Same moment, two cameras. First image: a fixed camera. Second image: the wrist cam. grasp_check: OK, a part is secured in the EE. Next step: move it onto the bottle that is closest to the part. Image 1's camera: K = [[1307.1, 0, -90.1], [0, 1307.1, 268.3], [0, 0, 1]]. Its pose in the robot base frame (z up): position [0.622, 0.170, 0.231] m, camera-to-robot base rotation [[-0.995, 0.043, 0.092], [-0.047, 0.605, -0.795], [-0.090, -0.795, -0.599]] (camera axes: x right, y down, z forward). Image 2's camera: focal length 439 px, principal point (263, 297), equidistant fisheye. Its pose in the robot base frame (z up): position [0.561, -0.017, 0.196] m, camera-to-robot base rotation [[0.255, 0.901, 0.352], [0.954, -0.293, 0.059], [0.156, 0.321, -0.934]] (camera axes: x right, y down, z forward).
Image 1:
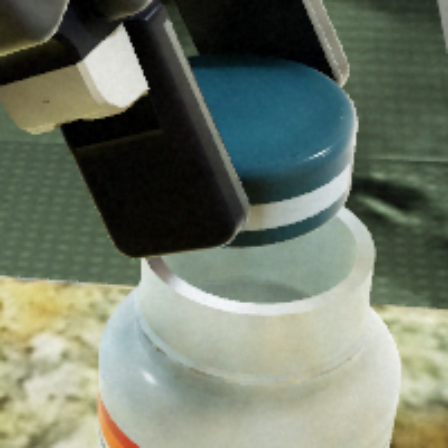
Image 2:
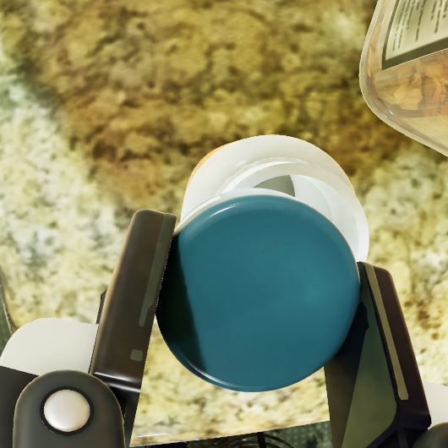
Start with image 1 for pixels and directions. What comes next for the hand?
Move the part 5 mm right and 10 mm towards the camera. Then guide it straight on.
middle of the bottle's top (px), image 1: (256, 243)
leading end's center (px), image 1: (226, 180)
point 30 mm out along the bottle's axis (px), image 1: (270, 78)
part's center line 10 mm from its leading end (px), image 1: (228, 128)
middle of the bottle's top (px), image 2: (292, 245)
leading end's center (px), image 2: (251, 280)
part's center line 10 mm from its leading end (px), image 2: (258, 296)
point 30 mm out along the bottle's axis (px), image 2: (334, 286)
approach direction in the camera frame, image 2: [-0.16, -0.32, 0.93]
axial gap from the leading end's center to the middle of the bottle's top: 5 mm
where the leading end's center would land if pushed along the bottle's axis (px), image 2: (248, 274)
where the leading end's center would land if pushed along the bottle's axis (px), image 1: (224, 205)

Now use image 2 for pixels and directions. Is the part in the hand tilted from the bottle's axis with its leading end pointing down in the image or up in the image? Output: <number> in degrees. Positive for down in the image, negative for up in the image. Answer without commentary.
-1

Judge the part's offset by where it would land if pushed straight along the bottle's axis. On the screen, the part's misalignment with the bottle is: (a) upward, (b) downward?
(b) downward
